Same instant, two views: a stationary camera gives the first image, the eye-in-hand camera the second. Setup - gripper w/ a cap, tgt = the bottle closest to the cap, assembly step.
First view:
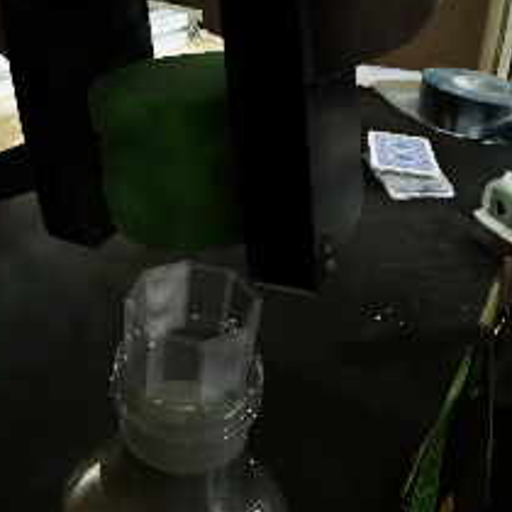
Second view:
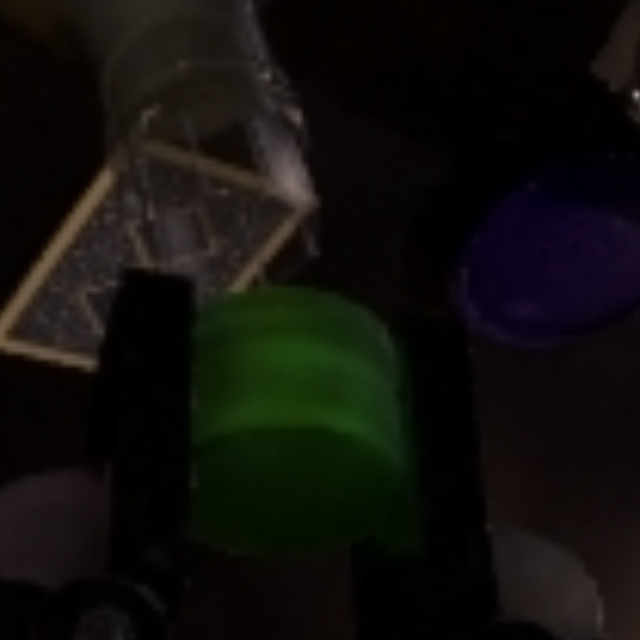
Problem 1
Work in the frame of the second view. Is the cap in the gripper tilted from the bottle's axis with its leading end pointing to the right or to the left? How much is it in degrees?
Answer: 11° right
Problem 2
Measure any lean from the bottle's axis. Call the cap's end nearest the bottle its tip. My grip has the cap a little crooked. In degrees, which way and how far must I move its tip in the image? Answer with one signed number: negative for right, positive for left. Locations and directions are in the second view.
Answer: 11°
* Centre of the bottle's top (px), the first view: (195, 300)
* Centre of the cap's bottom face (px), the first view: (206, 201)
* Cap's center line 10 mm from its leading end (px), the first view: (197, 130)
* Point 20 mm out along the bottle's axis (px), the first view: (206, 182)
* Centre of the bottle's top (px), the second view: (239, 245)
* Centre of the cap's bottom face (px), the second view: (276, 361)
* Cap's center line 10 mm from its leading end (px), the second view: (280, 437)
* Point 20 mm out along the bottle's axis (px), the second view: (280, 379)
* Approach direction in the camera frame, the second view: [-0.21, -0.78, 0.59]
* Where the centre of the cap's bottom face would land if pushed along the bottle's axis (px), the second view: (240, 246)
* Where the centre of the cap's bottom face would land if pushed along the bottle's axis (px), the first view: (195, 301)
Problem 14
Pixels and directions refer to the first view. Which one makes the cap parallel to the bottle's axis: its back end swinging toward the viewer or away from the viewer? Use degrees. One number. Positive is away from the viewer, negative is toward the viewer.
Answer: -2
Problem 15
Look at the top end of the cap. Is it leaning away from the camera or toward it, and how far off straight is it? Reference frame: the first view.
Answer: Away from the camera, 2 degrees
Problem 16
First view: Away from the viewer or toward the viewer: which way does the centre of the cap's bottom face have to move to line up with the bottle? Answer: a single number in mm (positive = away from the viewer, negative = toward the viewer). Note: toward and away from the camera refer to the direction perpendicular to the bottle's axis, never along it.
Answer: 0.2
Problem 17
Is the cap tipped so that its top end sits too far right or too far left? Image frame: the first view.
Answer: left
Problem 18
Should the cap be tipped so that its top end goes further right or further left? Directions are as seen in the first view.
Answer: right
